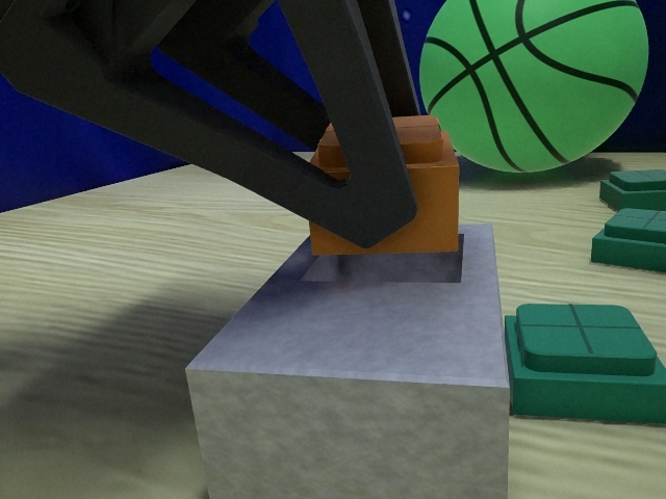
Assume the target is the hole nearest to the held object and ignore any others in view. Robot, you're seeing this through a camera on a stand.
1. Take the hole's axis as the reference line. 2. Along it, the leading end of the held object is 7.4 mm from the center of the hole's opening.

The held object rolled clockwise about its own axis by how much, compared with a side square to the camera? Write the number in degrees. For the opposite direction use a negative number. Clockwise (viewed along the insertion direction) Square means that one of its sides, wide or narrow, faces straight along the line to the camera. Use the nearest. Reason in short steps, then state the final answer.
Across its bottom, its midline runs from (321, 228) to (452, 224)
Square to the camera, that would run from (321, 229) to (451, 222)
So it's rolled about 3° clockwise
Final answer: 3

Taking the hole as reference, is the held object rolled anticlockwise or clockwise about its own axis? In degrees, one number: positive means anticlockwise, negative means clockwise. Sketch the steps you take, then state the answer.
Across its bottom, its midline runs from (321, 228) to (452, 224)
Matched to the hole, that would run from (322, 225) to (452, 227)
So it's rolled about 7° anticlockwise
Final answer: 7

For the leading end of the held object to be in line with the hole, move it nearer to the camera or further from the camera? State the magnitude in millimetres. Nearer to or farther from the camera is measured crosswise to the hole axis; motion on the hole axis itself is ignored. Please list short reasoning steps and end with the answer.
Bottom at (385, 226), hole at (389, 255)
Gap along the axis ≈ 7.4 mm
Pushed straight in, it lands at (387, 254)
Its miss has a component of 0.6 px further from the camera
Scale that way ≈ 1.31 px/mm
Offset = 0.6 / 1.31 = 0.5 mm
Final answer: nearer, 0.5 mm

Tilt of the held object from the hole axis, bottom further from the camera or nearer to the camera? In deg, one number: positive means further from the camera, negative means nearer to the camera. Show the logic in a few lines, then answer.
Bottom at (385, 226)
10 mm back along its center line: (383, 187)
If it were straight, that would be at (383, 186)
The difference has a component of 0.9 px nearer to the camera
At about 0.87 px/mm, that's 0.9 / 0.87 = 1.0 mm
Its back end leans asin(1.0 / 10) = 6° that way, so its bottom points further from the camera
Final answer: 6

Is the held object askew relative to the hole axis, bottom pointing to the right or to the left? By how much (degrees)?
0°

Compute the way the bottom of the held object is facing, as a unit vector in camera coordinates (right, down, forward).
[0.08, 0.91, 0.41]
